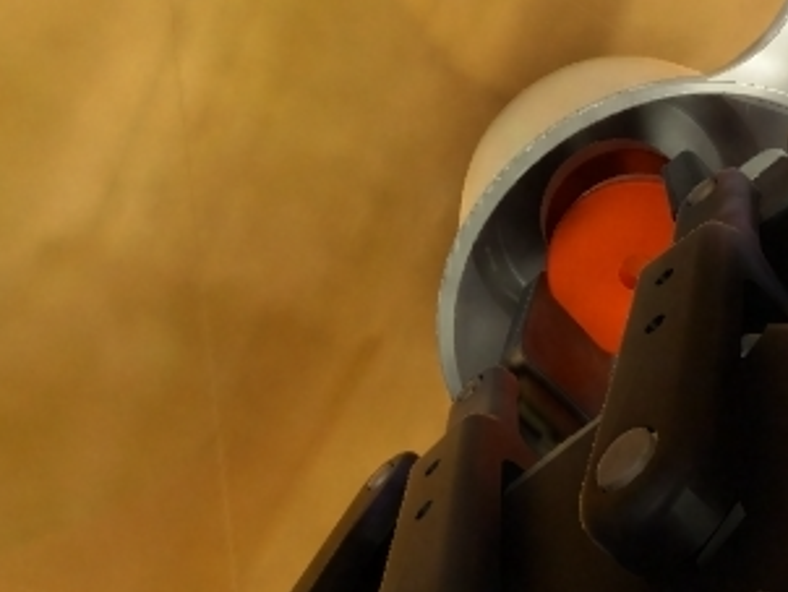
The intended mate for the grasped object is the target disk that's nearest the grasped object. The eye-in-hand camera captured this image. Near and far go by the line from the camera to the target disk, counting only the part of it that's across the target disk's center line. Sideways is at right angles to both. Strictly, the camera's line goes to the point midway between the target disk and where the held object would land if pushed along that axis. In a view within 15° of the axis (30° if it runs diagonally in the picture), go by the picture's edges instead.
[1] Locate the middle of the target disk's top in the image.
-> [624, 226]
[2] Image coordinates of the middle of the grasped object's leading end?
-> [641, 260]
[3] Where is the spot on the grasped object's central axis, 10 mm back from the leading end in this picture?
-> [637, 272]
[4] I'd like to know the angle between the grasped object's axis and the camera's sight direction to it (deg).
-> 15 degrees
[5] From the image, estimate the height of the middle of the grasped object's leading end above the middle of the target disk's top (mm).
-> 18.2 mm
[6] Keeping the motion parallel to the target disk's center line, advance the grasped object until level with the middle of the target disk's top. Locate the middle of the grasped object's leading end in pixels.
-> [621, 227]
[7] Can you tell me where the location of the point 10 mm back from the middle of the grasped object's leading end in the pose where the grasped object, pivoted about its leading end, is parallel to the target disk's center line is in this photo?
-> [653, 280]
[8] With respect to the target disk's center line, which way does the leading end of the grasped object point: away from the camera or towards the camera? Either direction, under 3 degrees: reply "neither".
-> away
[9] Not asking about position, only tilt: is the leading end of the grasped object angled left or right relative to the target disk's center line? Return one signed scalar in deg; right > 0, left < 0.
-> 11
